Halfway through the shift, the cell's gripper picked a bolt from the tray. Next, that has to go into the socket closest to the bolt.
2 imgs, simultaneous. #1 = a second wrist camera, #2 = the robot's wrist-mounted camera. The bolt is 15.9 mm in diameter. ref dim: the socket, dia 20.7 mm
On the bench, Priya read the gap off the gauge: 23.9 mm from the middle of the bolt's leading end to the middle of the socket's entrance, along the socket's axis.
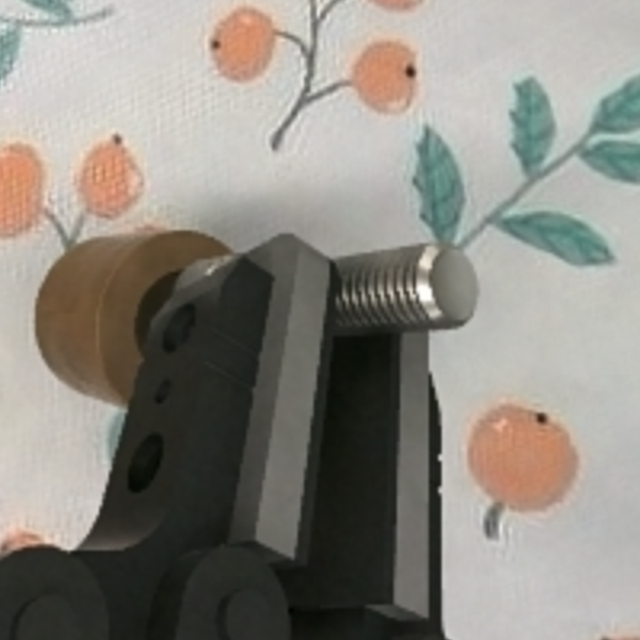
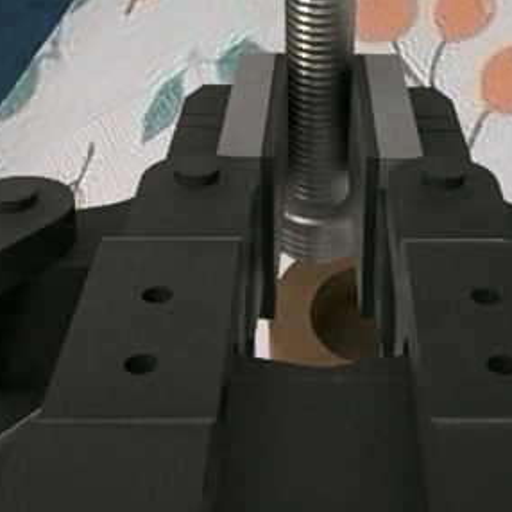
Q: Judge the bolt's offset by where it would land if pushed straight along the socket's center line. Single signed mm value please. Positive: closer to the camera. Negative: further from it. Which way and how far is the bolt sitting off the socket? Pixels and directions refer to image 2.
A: 1
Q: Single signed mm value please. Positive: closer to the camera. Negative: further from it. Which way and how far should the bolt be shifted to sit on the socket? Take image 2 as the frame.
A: -1
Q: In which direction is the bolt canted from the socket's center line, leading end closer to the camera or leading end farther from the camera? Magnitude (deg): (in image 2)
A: closer, 6 degrees
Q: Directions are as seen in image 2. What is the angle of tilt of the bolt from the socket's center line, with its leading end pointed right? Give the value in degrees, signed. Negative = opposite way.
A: 1
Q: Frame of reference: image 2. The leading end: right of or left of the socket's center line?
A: left
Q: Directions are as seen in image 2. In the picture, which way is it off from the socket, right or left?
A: left
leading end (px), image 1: (209, 310)
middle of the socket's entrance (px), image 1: (185, 325)
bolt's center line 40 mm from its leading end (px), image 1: (391, 290)
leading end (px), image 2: (317, 231)
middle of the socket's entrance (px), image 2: (367, 313)
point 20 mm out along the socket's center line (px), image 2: (374, 245)
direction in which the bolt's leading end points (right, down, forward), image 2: [-0.04, 0.76, 0.65]
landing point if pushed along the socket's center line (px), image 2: (314, 313)
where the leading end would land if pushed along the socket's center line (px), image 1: (144, 303)
